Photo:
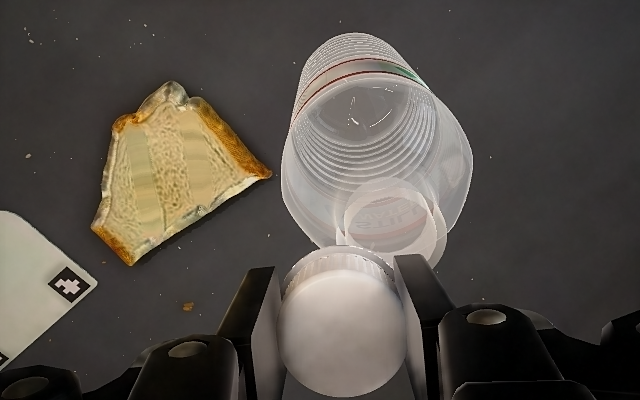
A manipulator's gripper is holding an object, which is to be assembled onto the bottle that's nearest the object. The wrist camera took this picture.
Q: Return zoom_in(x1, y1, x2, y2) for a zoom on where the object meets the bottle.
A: zoom_in(230, 100, 530, 400)
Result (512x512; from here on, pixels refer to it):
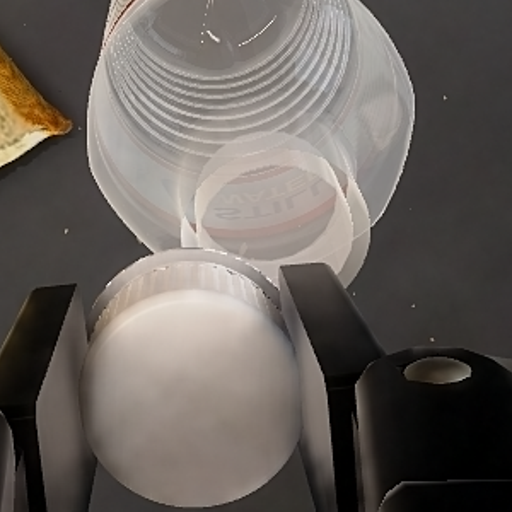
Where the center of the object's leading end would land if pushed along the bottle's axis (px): [187, 277]
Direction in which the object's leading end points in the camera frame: [0.03, -0.16, 0.99]
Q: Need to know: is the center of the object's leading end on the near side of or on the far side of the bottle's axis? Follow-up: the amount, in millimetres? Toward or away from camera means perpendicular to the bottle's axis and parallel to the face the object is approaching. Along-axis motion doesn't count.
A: Far side, 5 mm
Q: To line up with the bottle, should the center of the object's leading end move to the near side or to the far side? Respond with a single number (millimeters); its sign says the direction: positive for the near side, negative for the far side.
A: +5
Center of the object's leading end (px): [190, 352]
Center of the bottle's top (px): [275, 236]
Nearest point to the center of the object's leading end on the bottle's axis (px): [292, 306]
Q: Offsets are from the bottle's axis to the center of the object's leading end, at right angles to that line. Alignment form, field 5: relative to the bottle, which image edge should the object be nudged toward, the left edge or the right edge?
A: Right edge
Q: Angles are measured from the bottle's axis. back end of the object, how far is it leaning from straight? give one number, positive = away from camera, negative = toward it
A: -13°
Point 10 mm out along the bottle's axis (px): [283, 270]
